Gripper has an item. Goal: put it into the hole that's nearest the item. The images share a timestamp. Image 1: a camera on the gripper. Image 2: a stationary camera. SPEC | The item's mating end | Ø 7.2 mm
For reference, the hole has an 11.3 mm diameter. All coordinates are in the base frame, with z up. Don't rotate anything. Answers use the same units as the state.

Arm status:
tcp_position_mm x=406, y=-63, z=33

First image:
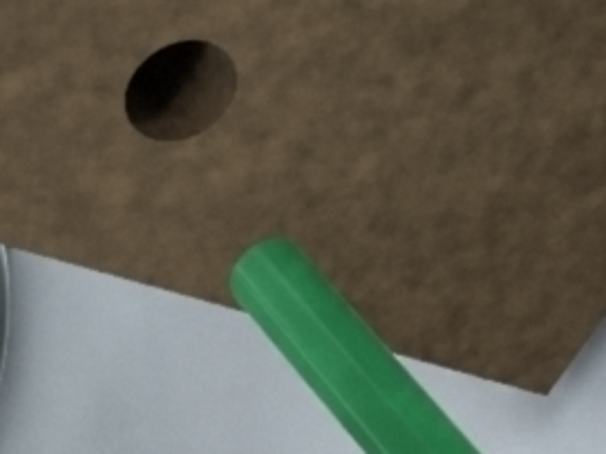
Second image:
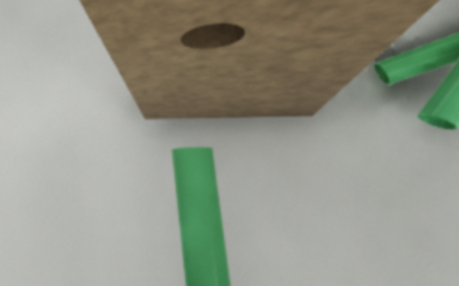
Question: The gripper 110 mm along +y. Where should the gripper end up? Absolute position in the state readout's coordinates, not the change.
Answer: x=406, y=47, z=33
